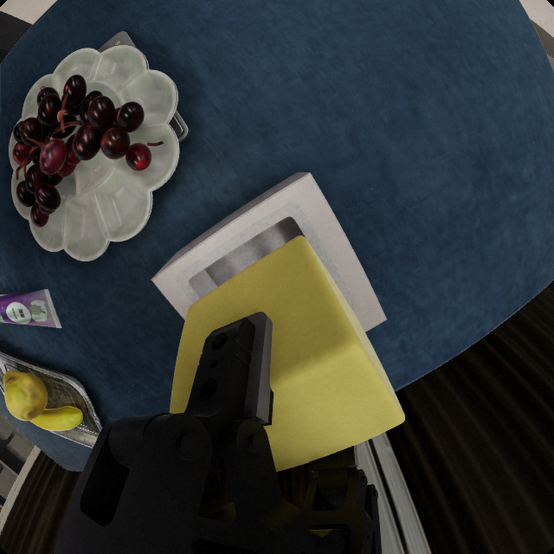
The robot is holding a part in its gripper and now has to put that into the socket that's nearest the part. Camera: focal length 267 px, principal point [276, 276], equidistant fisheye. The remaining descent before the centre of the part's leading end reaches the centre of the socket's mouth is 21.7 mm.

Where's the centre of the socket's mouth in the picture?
[270, 297]

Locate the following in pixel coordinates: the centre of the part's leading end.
[278, 315]

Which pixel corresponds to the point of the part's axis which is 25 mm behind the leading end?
[284, 349]

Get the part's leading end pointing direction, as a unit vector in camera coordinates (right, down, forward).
[-0.11, -0.52, 0.84]

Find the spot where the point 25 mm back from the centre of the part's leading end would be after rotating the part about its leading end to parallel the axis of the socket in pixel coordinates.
[281, 343]

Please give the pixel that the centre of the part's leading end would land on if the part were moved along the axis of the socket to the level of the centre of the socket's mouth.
[276, 297]

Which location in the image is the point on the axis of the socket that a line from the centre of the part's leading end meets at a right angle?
[271, 315]

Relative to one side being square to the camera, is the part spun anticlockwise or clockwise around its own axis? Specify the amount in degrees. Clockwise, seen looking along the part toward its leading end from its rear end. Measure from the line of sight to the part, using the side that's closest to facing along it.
25 degrees anticlockwise

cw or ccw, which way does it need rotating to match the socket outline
cw

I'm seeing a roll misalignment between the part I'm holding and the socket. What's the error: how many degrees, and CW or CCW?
2° CCW

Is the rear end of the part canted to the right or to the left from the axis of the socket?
right

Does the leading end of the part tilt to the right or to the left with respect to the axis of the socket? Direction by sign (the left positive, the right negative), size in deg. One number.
+3

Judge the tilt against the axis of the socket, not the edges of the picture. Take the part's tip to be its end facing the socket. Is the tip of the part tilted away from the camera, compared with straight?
No

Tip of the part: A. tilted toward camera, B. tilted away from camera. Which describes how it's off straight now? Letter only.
A
